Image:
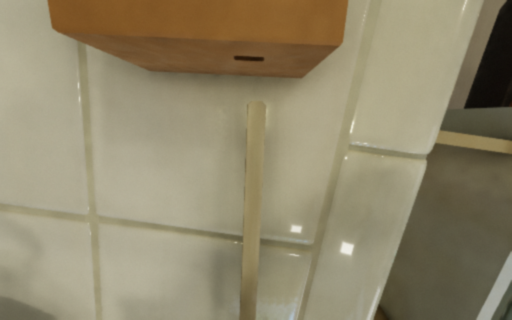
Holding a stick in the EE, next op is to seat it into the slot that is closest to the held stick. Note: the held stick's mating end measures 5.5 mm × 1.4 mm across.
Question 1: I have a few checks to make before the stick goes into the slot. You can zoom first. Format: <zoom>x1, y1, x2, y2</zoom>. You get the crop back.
<zoom>180, 30, 380, 230</zoom>
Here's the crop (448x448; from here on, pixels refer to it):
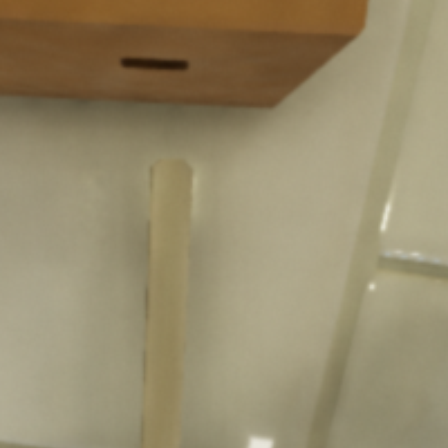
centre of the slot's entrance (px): (154, 64)
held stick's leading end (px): (172, 159)
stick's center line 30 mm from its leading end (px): (160, 390)
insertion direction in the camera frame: [0.05, -0.97, -0.22]
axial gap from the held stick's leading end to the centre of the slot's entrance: 10.7 mm
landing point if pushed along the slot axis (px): (176, 65)
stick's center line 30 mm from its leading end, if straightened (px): (162, 383)
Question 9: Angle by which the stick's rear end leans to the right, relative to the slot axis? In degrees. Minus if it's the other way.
0
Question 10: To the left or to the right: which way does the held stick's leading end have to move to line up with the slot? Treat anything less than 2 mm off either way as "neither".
left
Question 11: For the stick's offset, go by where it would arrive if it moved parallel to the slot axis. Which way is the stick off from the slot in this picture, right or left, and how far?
Right, 2.6 mm
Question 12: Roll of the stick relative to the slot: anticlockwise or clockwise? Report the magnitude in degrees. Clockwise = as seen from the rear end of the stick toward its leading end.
clockwise, 6°
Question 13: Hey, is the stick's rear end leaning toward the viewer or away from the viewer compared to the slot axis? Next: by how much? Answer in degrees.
toward, 5°
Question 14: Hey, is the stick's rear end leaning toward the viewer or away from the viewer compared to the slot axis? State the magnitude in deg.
toward, 5°
